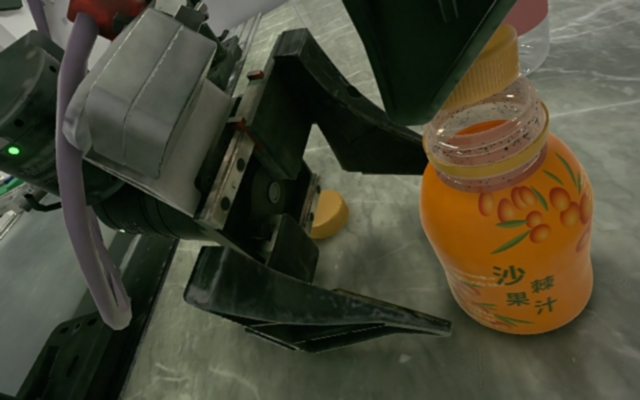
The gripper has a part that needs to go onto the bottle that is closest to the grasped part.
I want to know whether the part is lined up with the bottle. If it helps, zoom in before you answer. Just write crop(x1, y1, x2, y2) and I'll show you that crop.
crop(400, 0, 620, 220)
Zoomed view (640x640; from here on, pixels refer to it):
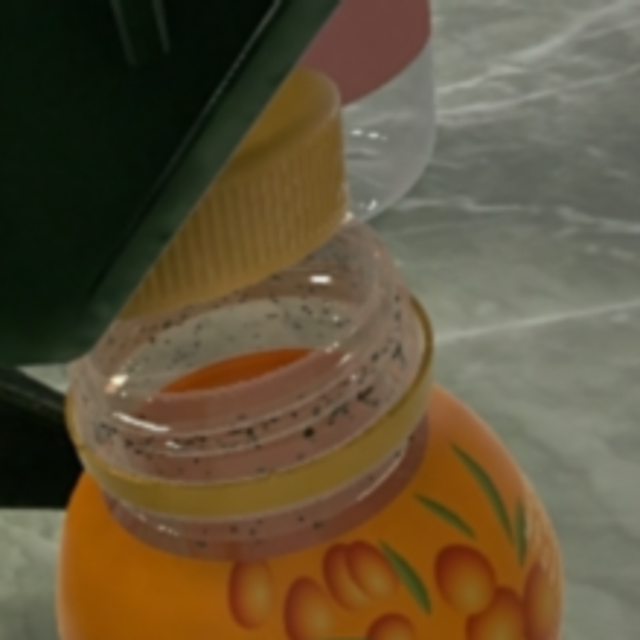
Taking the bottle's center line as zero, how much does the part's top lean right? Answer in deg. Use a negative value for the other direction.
5
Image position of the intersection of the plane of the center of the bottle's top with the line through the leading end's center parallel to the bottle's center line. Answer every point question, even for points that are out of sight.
(163, 282)
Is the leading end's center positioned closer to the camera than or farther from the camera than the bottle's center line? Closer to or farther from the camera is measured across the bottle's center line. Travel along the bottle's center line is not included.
farther
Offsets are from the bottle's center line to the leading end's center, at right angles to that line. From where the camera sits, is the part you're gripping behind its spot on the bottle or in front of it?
Behind
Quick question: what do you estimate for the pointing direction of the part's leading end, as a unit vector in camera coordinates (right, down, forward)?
[0.34, 0.79, 0.51]
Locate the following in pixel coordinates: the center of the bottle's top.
(218, 297)
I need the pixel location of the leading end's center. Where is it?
(153, 243)
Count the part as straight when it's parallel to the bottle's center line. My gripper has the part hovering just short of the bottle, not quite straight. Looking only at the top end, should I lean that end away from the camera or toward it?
Toward the camera.
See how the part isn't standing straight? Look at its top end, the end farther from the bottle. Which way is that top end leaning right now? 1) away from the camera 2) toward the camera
1
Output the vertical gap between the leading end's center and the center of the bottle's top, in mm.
5
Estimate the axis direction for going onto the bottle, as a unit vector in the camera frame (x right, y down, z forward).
[0.45, 0.64, 0.62]
